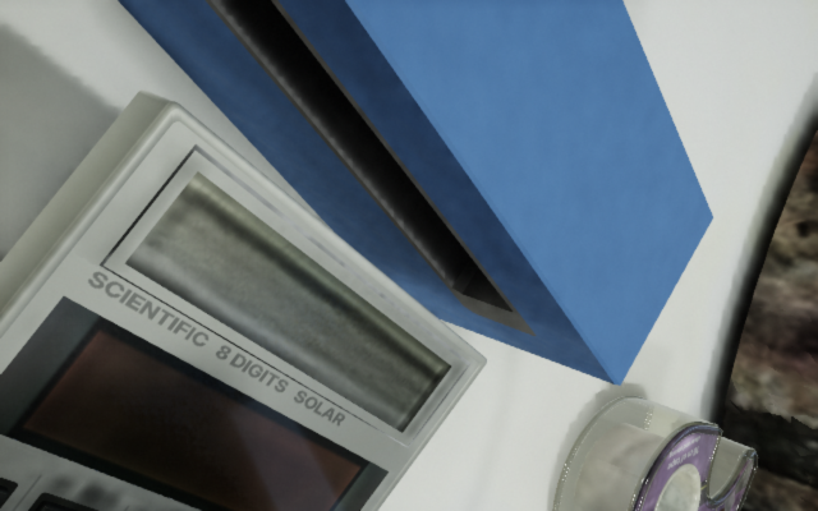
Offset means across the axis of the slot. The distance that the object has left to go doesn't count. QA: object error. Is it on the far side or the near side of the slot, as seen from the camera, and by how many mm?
Near side, 1 mm
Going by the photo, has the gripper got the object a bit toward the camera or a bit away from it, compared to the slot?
A bit toward the camera, 1 mm.
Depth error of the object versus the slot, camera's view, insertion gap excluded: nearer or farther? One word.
nearer
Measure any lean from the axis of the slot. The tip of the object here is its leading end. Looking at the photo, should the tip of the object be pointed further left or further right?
It should be pointed further left.
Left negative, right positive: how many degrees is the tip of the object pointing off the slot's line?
2°
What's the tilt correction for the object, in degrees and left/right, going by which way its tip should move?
2° left
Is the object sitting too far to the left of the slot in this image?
No
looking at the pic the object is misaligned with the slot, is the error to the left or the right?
to the right
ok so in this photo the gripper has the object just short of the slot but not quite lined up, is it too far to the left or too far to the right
too far to the right
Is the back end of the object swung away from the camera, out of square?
Yes
